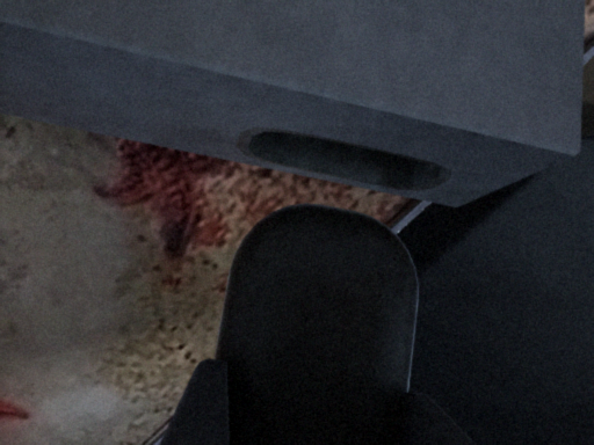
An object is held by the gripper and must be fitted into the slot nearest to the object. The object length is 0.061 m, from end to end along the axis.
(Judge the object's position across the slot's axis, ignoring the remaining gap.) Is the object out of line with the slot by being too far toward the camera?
Yes
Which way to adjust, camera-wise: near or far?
Far.
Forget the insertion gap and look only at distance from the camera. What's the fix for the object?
Move it away from the camera.
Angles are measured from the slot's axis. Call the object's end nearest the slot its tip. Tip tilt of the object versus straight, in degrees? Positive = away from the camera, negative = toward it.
-2°
